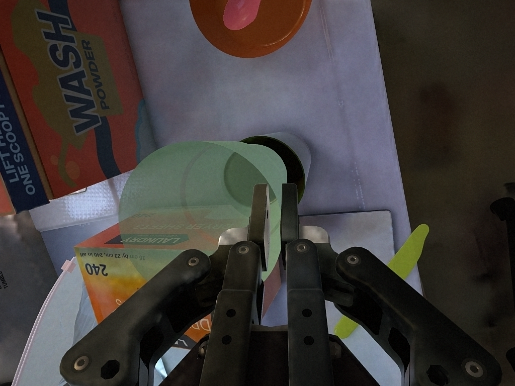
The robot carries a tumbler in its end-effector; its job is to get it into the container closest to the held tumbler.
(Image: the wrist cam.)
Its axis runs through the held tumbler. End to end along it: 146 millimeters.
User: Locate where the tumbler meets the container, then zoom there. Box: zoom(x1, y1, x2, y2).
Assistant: zoom(70, 50, 320, 300)
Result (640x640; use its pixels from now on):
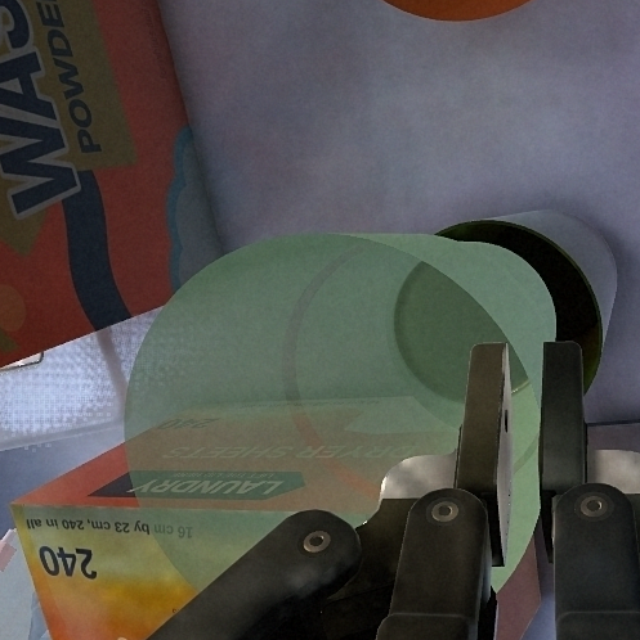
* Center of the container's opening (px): [491, 332]
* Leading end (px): [475, 323]
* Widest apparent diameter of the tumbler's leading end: 162 px
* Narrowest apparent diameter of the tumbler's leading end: 156 px
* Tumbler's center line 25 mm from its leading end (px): [460, 336]
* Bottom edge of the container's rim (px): [490, 435]
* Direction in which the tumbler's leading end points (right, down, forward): [0.18, -0.20, 0.96]
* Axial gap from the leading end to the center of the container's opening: 19 mm
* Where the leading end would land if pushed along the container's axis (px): [489, 311]

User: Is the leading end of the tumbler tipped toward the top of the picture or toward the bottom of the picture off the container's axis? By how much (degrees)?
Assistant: 4° down

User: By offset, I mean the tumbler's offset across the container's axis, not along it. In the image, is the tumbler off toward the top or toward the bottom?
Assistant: Top

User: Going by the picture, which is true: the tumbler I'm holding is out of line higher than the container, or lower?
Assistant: higher

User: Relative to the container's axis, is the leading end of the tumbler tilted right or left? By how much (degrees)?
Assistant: 5° left

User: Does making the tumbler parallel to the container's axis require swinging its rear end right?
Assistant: No
